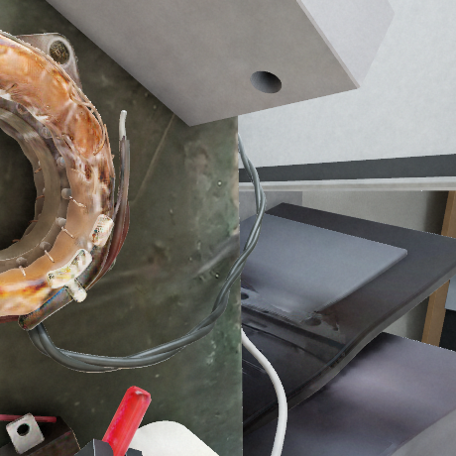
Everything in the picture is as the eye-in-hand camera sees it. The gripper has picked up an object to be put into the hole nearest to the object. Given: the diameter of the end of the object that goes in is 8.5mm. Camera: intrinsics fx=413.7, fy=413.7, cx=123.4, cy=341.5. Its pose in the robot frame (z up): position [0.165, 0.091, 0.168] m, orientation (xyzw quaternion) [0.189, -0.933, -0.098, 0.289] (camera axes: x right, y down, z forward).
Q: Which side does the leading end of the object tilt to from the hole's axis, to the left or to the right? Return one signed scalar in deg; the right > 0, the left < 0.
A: 1
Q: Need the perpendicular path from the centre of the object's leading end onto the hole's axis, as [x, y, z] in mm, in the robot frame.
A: [-5.3, 0.0, -13.9]
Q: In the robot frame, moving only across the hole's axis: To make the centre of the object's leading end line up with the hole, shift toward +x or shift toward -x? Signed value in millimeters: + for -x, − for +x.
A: 5.3
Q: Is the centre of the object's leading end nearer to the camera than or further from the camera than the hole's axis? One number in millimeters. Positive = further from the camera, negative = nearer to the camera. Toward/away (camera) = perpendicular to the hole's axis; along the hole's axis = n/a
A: -14.1
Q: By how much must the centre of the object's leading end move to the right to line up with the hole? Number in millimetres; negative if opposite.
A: -4.7
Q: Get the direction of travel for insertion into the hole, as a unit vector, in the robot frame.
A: [0.00, -1.00, 0.00]
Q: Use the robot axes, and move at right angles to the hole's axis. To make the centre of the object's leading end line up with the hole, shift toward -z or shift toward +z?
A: -z
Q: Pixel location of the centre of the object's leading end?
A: [141, 390]
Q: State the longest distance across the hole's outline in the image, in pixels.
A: 33
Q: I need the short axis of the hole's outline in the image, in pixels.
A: 21
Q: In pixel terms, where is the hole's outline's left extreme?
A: [250, 76]
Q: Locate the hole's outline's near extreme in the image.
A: [270, 72]
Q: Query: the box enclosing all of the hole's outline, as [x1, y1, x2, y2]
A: [250, 71, 281, 93]
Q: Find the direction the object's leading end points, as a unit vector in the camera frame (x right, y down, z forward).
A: [0.43, -0.90, -0.07]
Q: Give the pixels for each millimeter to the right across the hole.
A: 3.0
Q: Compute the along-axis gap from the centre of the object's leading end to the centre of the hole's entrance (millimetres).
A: 108.8
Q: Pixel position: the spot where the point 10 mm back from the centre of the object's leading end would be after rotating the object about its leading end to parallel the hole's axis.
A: [128, 418]
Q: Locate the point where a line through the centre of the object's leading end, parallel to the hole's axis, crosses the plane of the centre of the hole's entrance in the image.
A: [292, 60]
